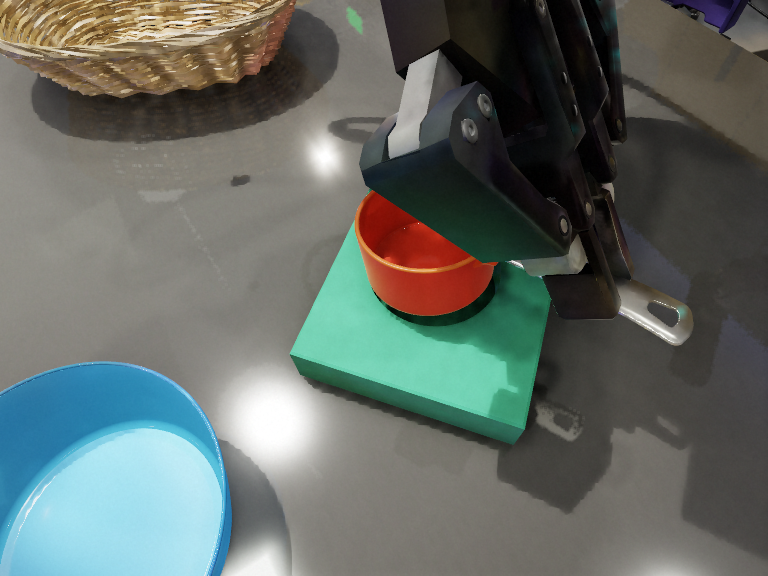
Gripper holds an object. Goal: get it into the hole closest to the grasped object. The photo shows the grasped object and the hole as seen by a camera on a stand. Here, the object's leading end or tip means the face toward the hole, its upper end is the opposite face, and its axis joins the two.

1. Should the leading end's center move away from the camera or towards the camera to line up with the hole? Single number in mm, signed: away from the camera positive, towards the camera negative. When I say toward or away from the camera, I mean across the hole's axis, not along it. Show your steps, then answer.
Leading end at [428, 267], hole at [433, 266]
Gap along the axis ≈ 4.0 mm
Pushed straight in, it lands at [428, 271]
Its miss has a component of 5.9 px towards the camera
Scale that way ≈ 1.72 px/mm
Offset = 5.9 / 1.72 = 3.4 mm
Final answer: 3.4
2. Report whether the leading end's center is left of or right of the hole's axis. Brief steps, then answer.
Leading end at [428, 267], hole at [433, 266]
Gap along the axis ≈ 4.0 mm
Pushed straight in, it lands at [428, 271]
Its miss has a component of 4.7 px left
Scale that way ≈ 2.08 px/mm
Offset = 4.7 / 2.08 = 2.3 mm
Final answer: left
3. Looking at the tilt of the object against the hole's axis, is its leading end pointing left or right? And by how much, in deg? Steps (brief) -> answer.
Leading end at [428, 267]
20 mm back along its center line: [427, 237]
If it were straight, that would be at [430, 241]
The difference has a component of 2.9 px left
At about 2.28 px/mm, that's 2.9 / 2.28 = 1.3 mm
Its upper end leans asin(1.3 / 20) = 4° that way, so its leading end points right
Final answer: right, 4°
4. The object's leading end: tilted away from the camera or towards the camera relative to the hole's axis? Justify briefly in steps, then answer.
If it were straight, the object would be seen about 34° from end-on
It's seen about 42° from end-on
Its upper end leans 42 - 34 = 8° away from the camera, so its leading end points towards the camera
Final answer: towards
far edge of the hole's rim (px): [436, 214]
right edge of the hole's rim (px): [501, 270]
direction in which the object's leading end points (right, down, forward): [0.10, 0.63, 0.77]
